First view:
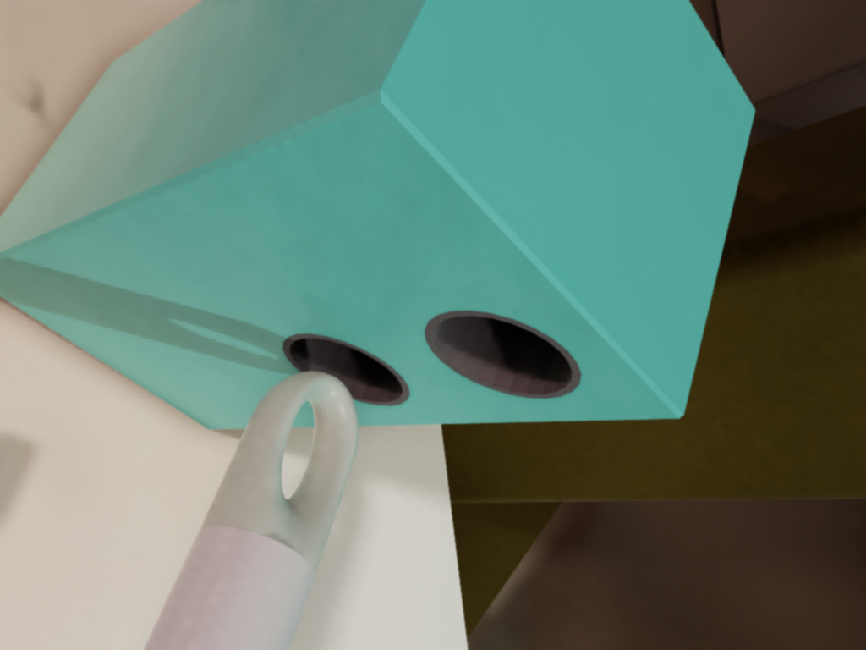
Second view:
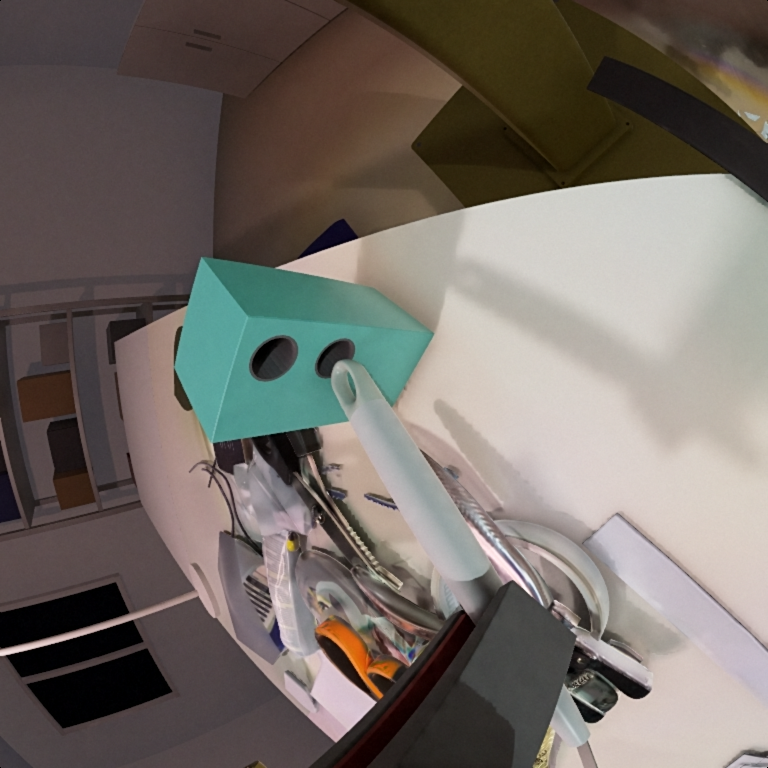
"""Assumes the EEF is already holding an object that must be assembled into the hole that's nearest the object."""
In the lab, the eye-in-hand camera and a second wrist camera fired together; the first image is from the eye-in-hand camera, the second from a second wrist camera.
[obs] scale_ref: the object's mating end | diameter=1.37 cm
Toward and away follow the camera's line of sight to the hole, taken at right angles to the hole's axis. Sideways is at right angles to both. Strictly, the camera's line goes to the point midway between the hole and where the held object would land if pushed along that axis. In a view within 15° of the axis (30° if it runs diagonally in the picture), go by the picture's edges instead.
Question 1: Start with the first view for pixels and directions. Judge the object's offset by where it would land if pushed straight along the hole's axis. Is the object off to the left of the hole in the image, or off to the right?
It's off to the left.

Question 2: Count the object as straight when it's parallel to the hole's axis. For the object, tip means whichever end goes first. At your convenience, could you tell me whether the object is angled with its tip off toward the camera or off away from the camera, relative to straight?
Away

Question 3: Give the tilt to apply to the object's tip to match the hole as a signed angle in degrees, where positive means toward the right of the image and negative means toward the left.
+2°
